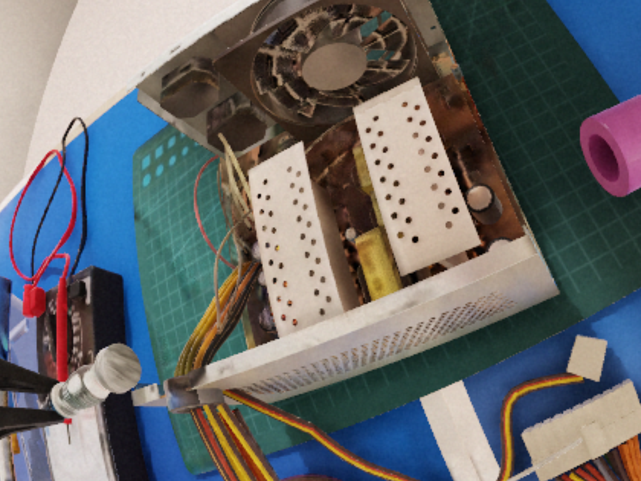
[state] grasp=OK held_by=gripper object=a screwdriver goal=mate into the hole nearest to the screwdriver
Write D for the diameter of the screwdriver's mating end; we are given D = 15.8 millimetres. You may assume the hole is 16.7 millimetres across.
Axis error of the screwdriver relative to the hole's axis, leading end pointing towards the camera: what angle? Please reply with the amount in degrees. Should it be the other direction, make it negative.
24
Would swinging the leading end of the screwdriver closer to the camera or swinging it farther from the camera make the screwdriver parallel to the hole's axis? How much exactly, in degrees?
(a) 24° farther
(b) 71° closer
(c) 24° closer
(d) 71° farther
a
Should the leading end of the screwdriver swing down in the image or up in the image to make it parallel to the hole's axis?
Down
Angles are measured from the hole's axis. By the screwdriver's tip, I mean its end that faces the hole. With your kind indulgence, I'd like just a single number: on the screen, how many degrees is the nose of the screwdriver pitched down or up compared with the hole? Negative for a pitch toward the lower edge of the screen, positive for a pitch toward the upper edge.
+2°
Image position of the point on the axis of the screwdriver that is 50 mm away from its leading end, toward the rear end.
[83, 389]
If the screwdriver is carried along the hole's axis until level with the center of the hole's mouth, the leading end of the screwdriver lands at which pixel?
[597, 145]
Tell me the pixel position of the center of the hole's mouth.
[603, 158]
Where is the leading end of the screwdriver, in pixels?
[123, 365]
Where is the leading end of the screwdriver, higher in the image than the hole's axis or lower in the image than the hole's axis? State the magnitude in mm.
Higher, 5 mm
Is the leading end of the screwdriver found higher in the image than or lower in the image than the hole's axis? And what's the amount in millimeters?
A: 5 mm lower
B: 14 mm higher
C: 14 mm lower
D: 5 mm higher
D
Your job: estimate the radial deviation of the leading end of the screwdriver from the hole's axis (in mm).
5 mm
